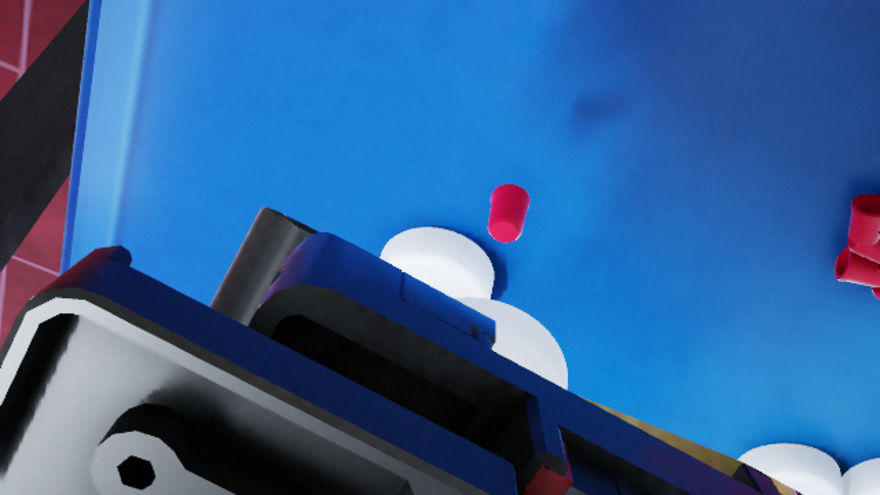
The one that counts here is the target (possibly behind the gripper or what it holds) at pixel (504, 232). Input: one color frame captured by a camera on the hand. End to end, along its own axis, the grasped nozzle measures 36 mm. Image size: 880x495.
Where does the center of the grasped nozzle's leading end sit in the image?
(475, 372)
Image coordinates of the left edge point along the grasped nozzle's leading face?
(386, 354)
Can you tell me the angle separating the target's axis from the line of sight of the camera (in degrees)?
43.8°
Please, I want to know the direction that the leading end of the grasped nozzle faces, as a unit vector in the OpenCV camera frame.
[0.15, -0.51, 0.85]
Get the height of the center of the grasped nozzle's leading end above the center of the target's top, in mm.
38.7 mm
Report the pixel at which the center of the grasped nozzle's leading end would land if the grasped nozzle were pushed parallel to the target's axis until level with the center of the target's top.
(504, 224)
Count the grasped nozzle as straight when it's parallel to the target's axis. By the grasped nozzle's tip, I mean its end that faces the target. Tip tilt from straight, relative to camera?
13.7° away from the camera.
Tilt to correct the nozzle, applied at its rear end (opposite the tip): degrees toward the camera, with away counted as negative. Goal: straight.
-13.7°
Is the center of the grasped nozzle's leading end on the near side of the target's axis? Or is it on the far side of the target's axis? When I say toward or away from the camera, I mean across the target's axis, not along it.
Near side
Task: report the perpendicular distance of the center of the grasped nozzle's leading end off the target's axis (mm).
2.3 mm
